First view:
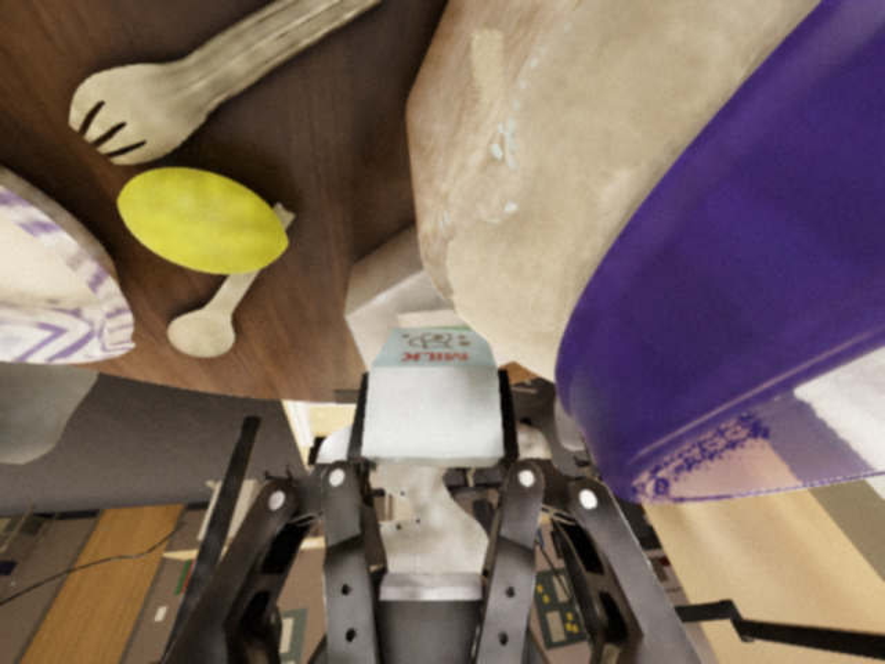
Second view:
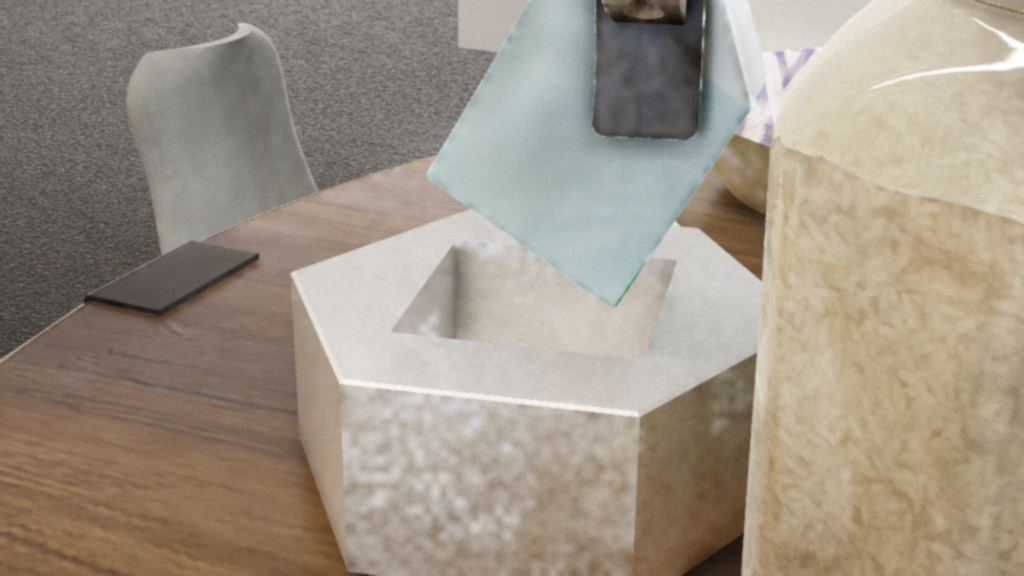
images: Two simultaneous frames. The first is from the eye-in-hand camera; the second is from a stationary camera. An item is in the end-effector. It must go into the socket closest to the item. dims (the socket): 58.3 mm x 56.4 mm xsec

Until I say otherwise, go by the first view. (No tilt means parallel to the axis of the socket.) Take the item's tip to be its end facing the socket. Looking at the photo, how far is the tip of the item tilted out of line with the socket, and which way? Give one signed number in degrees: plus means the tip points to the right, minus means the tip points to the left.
4.8°
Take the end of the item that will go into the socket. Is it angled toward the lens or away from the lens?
Away from the lens
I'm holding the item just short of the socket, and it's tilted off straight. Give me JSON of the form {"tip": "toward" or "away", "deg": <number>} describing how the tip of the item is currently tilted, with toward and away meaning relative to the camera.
{"tip": "away", "deg": 30.6}
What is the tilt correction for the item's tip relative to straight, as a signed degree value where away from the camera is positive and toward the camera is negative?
-30.6°
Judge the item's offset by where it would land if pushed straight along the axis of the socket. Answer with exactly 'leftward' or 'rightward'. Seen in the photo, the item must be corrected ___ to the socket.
rightward
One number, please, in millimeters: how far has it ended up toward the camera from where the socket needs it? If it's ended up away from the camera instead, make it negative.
-2 mm
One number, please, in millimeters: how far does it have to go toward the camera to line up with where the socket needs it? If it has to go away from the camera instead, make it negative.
+2 mm
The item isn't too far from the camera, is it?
Yes, it is.
